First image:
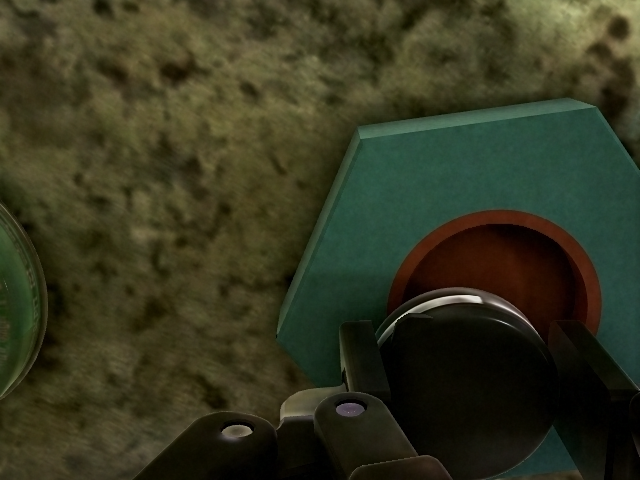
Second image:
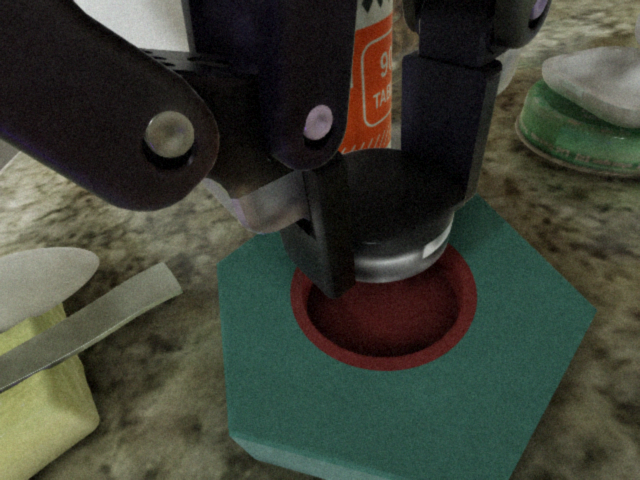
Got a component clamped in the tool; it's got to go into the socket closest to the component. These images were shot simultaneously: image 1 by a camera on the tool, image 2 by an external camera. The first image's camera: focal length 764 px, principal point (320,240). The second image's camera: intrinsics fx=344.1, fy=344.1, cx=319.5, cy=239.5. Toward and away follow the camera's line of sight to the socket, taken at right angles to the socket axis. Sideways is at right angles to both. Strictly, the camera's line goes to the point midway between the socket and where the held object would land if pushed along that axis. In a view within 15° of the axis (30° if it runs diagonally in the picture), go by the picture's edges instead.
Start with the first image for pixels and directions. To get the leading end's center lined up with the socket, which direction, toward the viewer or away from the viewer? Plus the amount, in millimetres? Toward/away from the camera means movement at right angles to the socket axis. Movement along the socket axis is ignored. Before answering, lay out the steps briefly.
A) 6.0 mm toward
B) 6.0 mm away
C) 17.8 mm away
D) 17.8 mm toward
The first image: leading end at (453,371), socket at (493,313)
The second image: leading end at (375,227), socket at (379,282)
Let g be the gap along the axis, d the offset away from the first image's camera, and s the offset to the right in the first image
s ≈ -13.5 mm
In the first image it looks 7.0 mm out along the axis: 0.42 g + 0.9 d + 0.08 s = 7.0
In the second image it looks 15.7 mm out along the axis: 0.6 g + 0.29 d - 0.75 s = 15.7
Solving: g = 6.4 mm, d = 6.0 mm
Final answer: A
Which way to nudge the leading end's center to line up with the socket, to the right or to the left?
right
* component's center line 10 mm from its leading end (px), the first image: (461,391)
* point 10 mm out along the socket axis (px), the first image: (503,330)
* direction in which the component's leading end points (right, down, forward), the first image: [0.01, -0.26, 0.97]
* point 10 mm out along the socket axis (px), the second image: (378,257)
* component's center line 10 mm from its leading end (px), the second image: (375,200)
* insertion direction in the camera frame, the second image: [0.14, 0.69, 0.71]
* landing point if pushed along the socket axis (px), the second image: (375,242)
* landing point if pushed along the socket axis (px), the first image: (449,358)
